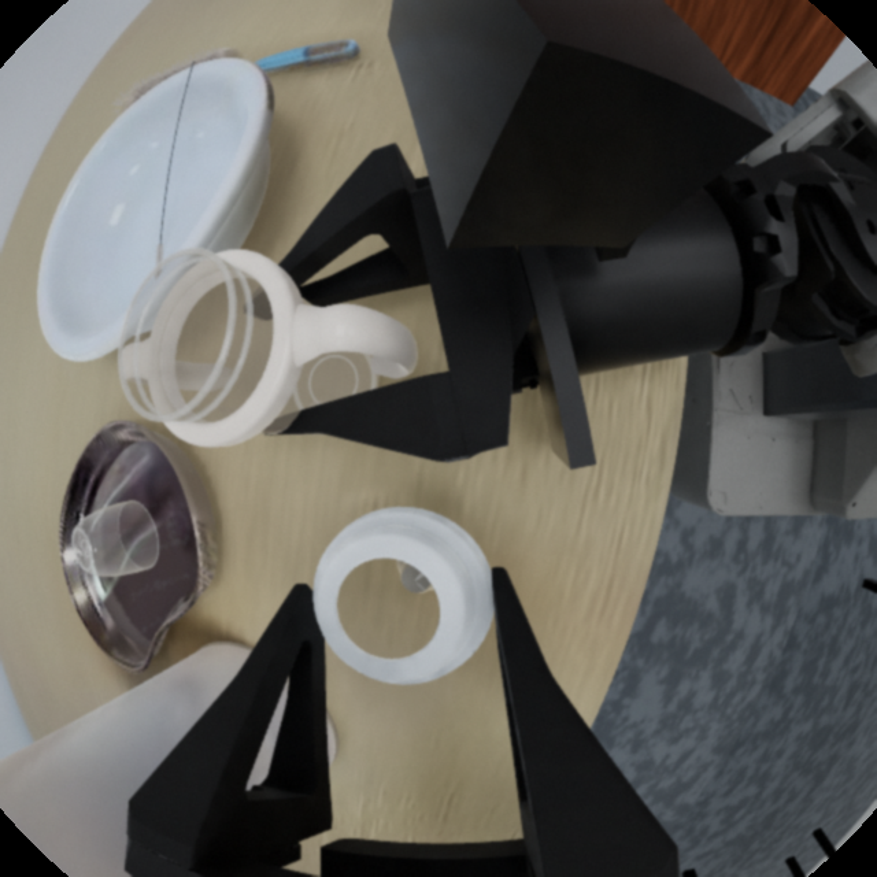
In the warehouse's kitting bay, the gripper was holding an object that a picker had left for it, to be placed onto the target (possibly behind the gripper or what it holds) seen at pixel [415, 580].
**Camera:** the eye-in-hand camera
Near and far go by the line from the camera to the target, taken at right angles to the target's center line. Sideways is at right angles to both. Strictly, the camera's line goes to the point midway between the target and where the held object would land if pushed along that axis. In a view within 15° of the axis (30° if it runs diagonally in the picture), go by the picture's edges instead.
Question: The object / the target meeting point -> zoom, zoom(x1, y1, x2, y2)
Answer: zoom(280, 460, 540, 720)
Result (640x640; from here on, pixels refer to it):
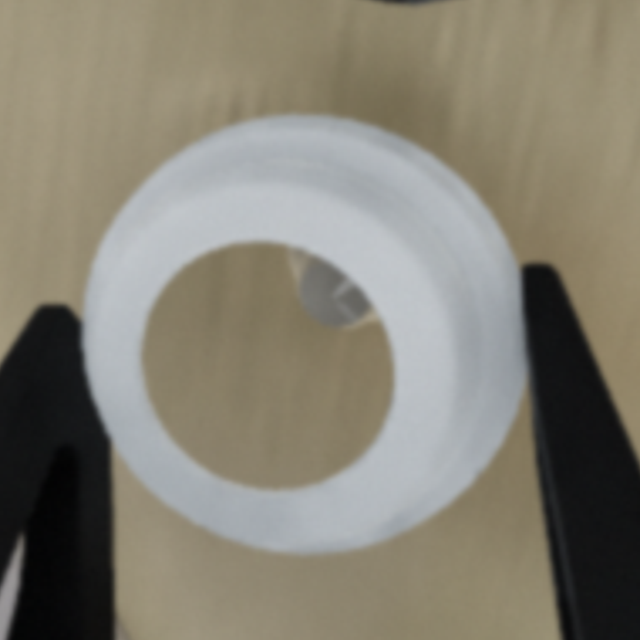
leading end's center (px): (306, 333)
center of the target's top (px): (333, 296)
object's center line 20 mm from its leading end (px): (270, 365)
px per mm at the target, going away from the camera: 6.9
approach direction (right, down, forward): [0.15, -0.01, 0.99]
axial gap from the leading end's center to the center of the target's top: 1.37 cm
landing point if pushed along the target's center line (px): (331, 293)
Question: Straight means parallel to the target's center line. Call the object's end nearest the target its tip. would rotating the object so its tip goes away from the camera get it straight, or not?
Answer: no
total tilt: 14°
